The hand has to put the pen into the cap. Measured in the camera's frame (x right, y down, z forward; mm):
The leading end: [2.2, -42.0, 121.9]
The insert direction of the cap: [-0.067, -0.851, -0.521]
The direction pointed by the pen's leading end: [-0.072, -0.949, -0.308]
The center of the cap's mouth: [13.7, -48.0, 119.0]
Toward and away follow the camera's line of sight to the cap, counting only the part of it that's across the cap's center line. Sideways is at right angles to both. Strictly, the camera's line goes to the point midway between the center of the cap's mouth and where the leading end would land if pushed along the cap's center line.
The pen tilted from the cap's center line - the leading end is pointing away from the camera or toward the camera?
Away
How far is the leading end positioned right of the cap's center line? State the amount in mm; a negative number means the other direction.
-11.9
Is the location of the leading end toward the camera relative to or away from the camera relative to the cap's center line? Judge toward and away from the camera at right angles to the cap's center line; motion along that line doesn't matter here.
Toward
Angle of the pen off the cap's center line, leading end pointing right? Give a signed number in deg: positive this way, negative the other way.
-1
